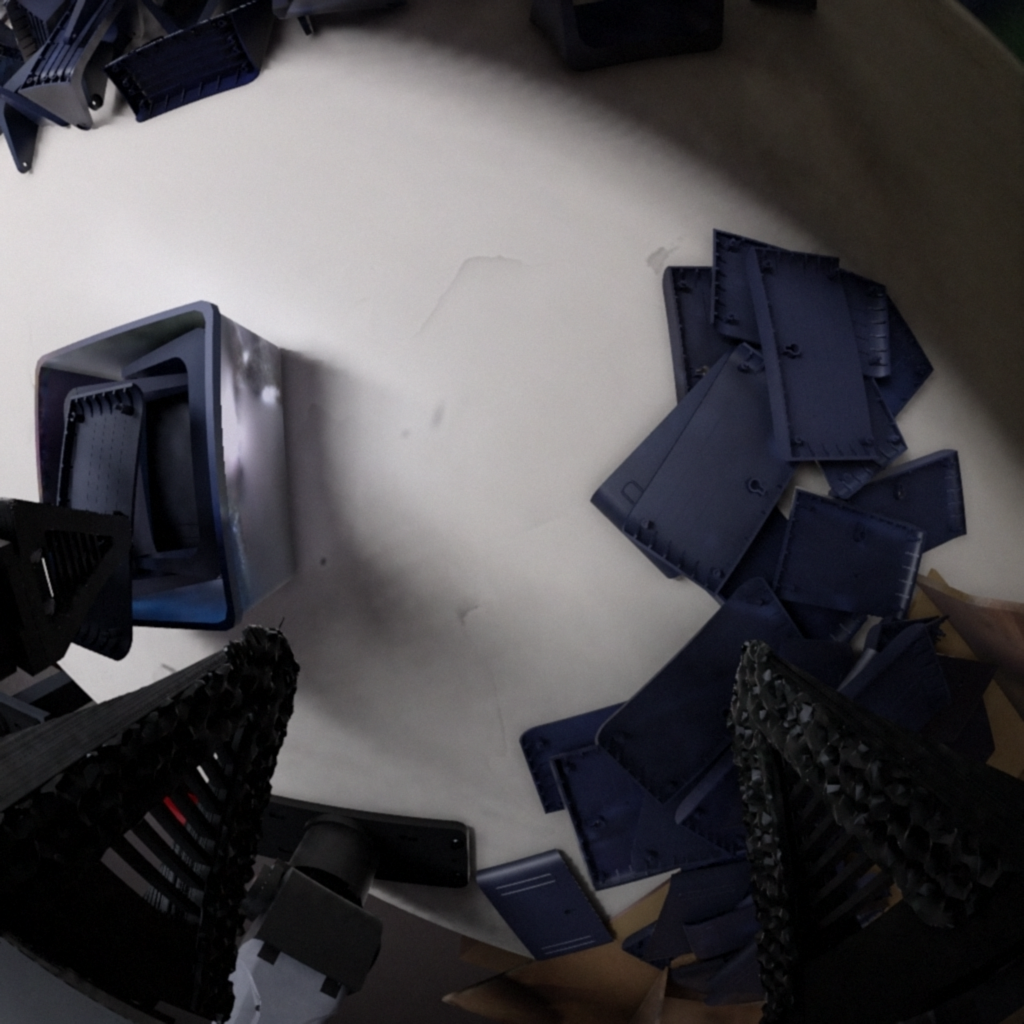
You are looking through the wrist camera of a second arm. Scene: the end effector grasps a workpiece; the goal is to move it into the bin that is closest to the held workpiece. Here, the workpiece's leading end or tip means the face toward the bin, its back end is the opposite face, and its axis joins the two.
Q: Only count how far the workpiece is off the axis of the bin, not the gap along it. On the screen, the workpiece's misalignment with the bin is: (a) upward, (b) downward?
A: (b) downward
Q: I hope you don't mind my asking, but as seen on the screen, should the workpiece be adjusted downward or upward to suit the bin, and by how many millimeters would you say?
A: Upward, 22 mm
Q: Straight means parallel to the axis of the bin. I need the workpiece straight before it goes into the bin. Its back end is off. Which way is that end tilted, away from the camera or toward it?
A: Away from the camera.
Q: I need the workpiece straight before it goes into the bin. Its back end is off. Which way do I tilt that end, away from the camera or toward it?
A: Toward the camera.
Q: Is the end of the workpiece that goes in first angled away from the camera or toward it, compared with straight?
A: toward
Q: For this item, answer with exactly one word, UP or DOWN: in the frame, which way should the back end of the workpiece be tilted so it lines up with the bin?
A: DOWN
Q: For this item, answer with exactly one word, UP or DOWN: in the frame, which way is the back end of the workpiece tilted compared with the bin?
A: UP
